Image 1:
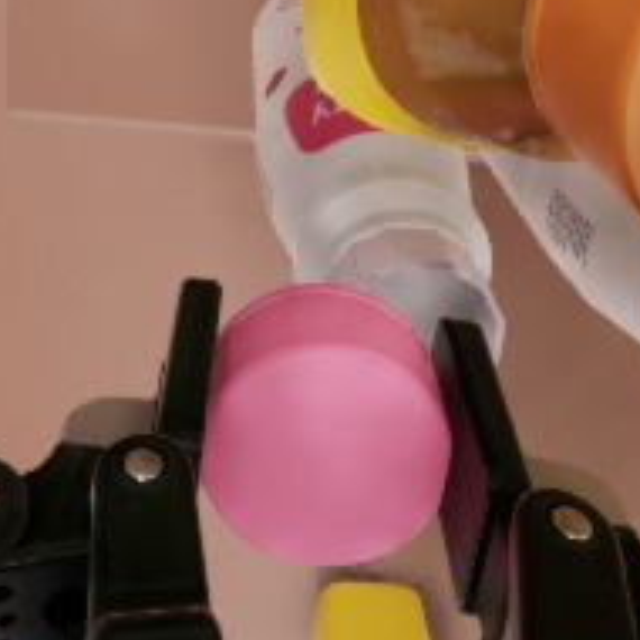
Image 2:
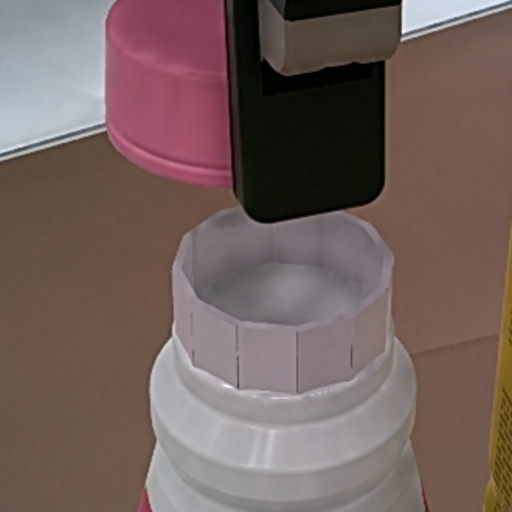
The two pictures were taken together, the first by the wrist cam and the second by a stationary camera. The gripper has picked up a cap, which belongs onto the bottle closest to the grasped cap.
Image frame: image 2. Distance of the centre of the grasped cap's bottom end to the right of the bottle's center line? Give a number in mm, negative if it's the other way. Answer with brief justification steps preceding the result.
Leading end at (233, 128), bottle at (284, 262)
Gap along the axis ≈ 12.7 mm
Pushed straight on, it lands at (234, 194)
Its miss has a component of 48.5 px left
Scale that way ≈ 6.38 px/mm
Offset = 48.5 / 6.38 = 7.6 mm
Final answer: -7.6
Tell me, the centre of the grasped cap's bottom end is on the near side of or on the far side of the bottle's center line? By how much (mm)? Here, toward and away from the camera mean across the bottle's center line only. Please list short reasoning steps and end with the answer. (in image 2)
Image 2: leading end at (233, 128), bottle at (284, 262)
Image 1: leading end at (318, 383), bottle at (416, 338)
Let g be the gap along the axis, d the offset away from image 2's camera, and s the offset to the right in image 2
s ≈ -7.6 mm
In image 2 it looks 21.0 mm out along the axis: 0.8 g + 0.6 d + 0.01 s = 21.0
In image 1 it looks 2.5 mm out along the axis: 0.62 g - 0.53 d - 0.58 s = 2.5
Solving: g = 12.6 mm, d = 18.3 mm
Final answer: 18.3 mm to the far side
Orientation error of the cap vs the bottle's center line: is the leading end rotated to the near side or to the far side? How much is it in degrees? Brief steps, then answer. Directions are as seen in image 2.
If it were straight, the cap would be seen about 58° from end-on
It's seen about 61° from end-on
Its back end leans 61 - 58 = 3° to the far side, so its leading end points to the near side
Final answer: 3 deg to the near side
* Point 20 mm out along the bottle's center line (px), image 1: (441, 415)
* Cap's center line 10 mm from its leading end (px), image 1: (321, 422)
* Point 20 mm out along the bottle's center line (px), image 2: (284, 152)
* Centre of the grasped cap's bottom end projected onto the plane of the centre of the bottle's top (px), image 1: (312, 337)
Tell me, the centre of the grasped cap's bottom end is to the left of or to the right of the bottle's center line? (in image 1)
Left
